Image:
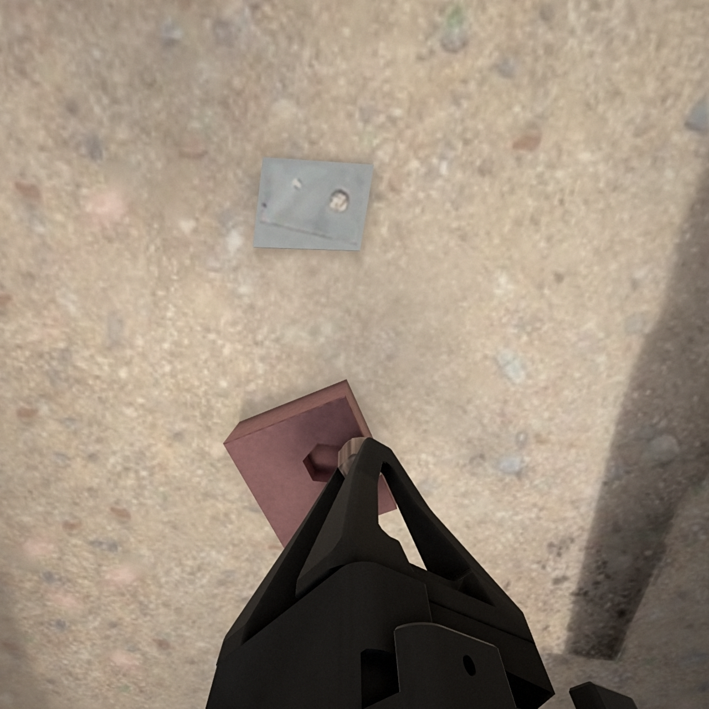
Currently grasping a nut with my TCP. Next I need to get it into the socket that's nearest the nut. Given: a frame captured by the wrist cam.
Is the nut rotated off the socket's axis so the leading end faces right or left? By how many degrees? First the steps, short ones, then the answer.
Leading end at [360, 451]
10 mm back along its center line: [361, 467]
If it were straight, that would be at [361, 462]
The difference has a component of 1.1 px right
At about 2.16 px/mm, that's 1.1 / 2.16 = 0.5 mm
Its back end leans asin(0.5 / 10) = 3° that way, so its leading end points left
Answer: left, 3°
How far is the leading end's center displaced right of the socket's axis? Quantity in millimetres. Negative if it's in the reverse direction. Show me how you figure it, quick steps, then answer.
Leading end at [360, 451], socket at [327, 463]
Gap along the axis ≈ 12.8 mm
Pushed straight in, it lands at [360, 437]
Its miss has a component of 31.1 px right
Scale that way ≈ 1.87 px/mm
Offset = 31.1 / 1.87 = 16.6 mm
Answer: 16.6
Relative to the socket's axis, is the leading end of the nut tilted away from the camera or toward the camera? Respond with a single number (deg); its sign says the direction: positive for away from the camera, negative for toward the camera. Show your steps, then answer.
Leading end at [360, 451]
10 mm back along its center line: [361, 467]
If it were straight, that would be at [361, 462]
The difference has a component of 4.9 px away from the camera
At about 1.9 px/mm, that's 4.9 / 1.9 = 2.6 mm
Its back end leans asin(2.6 / 10) = 15° that way, so its leading end points toward the camera
Answer: -15
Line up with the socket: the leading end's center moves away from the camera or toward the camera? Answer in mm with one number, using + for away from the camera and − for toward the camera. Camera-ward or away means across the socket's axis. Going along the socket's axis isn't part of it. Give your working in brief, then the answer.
Leading end at [360, 451], socket at [327, 463]
Gap along the axis ≈ 12.8 mm
Pushed straight in, it lands at [360, 437]
Its miss has a component of 27.7 px toward the camera
Scale that way ≈ 1.66 px/mm
Offset = 27.7 / 1.66 = 16.7 mm
Answer: 16.7
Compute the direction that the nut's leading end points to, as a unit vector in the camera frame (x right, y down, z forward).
[-0.03, -0.50, 0.87]
